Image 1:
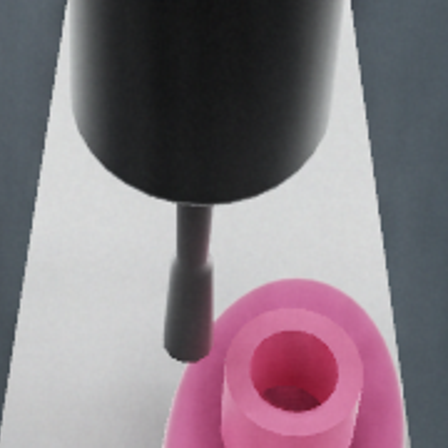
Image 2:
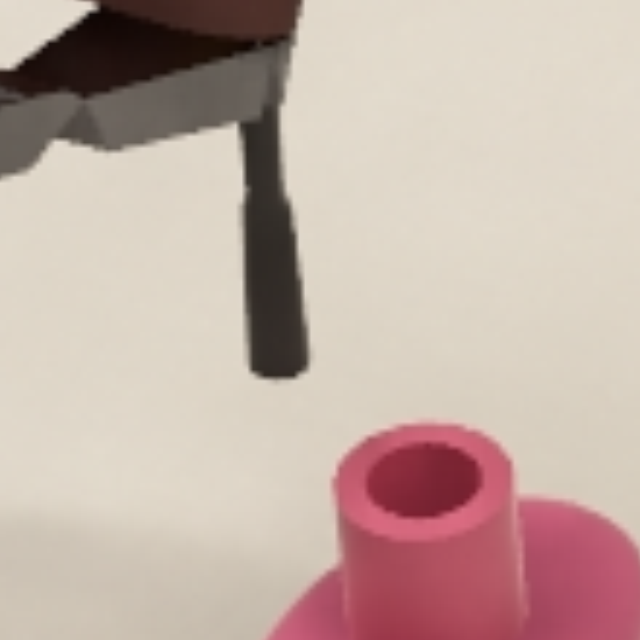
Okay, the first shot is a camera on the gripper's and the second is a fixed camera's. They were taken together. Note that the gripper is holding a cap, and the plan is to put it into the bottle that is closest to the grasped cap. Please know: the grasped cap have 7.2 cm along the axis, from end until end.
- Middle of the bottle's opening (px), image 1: (293, 370)
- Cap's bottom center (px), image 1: (187, 339)
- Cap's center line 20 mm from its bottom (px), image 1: (195, 205)
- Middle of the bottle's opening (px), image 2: (423, 480)
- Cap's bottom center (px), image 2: (279, 360)
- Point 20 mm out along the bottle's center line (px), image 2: (399, 227)
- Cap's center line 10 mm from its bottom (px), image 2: (268, 231)
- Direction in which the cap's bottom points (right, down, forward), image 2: [0.08, 0.79, 0.61]
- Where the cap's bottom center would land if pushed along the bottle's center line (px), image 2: (289, 456)
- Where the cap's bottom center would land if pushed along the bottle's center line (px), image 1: (186, 382)

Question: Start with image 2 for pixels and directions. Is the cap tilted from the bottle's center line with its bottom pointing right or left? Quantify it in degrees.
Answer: 1° left

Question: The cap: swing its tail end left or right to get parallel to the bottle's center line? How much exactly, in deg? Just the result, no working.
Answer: 1° left

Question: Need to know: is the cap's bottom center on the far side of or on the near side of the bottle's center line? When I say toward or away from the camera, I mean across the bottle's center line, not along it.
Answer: Far side

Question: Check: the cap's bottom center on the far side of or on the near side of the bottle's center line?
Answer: Far side

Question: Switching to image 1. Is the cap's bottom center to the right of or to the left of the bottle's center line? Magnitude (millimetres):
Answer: 8.5 mm left

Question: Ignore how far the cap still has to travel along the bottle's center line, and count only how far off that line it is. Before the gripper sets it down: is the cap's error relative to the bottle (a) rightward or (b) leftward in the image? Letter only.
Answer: b
